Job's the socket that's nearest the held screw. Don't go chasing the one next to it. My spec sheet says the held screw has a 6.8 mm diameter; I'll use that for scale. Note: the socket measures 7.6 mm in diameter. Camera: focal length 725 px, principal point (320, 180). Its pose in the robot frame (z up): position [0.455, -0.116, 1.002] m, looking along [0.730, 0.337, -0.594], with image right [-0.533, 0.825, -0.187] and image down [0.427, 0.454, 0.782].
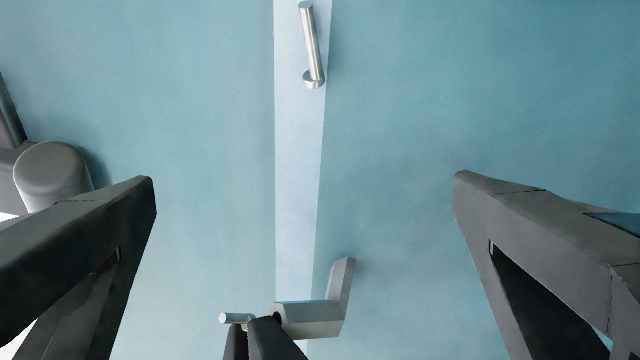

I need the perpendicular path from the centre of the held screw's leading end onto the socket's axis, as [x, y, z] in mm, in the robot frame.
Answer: [-0.2, 0.1, 0.1]
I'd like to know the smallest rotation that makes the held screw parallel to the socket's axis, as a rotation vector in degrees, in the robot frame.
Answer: [0, 6, 13]
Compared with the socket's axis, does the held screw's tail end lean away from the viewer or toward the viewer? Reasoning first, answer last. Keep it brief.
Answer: If it were straight, the held screw would be seen about 61° from end-on
It's seen about 47° from end-on
Its tail end leans 61 - 47 = 14° toward the viewer, so its leading end points away from the viewer
So: toward
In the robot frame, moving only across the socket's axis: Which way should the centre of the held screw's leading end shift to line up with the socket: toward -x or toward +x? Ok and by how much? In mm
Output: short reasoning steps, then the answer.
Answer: Move toward the bottom of the picture ≈ 0.1 mm, along [0.25, 0.43, 0.87]
Move away from the viewer ≈ -0.2 mm, along [0.97, -0.11, -0.22]
x: 0.1 × 0.25 + -0.2 × 0.97 = -0.2 mm
So: 0.2 mm -x
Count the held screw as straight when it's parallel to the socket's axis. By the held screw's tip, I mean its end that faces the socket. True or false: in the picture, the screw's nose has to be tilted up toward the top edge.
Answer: True
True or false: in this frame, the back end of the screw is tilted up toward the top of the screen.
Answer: True
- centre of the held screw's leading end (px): (251, 322)
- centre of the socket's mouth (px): (276, 321)
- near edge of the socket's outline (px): (281, 320)
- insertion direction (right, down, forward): [0.82, 0.06, 0.57]
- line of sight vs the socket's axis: 59°
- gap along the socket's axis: 10.9 mm
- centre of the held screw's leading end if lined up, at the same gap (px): (251, 322)
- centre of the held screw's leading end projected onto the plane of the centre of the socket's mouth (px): (276, 321)
